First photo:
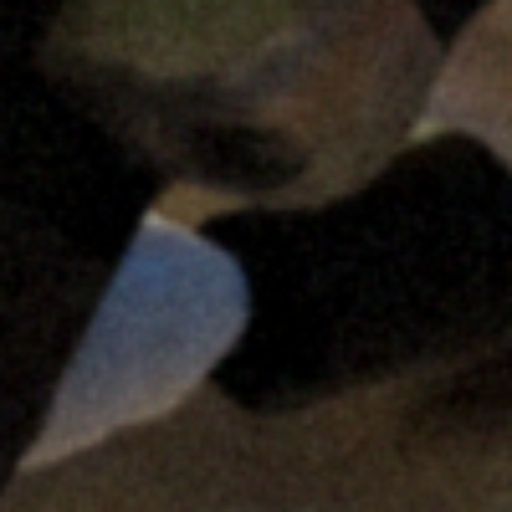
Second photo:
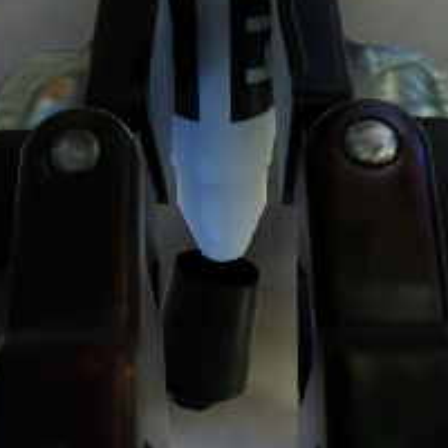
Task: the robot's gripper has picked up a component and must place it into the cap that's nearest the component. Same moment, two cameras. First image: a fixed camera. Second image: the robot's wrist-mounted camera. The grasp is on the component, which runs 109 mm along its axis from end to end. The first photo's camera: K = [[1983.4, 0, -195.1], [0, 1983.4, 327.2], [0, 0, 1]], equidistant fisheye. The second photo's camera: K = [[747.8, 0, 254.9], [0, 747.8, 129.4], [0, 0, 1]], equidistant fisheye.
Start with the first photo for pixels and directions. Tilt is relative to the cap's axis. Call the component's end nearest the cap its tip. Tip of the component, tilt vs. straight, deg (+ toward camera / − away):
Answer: -18°

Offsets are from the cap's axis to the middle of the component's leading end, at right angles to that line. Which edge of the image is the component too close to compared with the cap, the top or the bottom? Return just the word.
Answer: top

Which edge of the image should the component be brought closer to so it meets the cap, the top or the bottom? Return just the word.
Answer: bottom

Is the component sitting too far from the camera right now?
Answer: No

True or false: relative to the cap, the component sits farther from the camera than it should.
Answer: False

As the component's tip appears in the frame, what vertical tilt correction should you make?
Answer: Tip tilted up
